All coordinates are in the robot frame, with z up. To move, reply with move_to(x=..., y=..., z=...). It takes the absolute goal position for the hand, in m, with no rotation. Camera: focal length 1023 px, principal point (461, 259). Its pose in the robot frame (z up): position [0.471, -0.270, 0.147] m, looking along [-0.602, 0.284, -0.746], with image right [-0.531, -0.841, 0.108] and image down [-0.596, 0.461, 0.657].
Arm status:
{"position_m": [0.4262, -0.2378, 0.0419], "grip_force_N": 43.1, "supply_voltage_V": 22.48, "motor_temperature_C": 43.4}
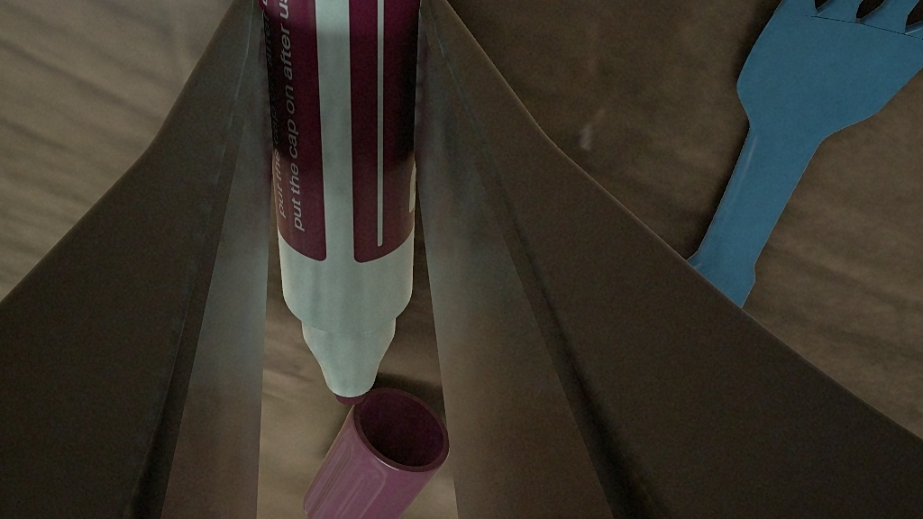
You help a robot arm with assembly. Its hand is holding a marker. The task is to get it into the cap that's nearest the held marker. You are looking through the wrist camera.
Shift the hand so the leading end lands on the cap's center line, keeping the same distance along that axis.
move_to(x=0.4179, y=-0.2428, z=0.0429)

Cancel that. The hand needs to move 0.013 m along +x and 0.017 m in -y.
move_to(x=0.4392, y=-0.2548, z=0.0419)
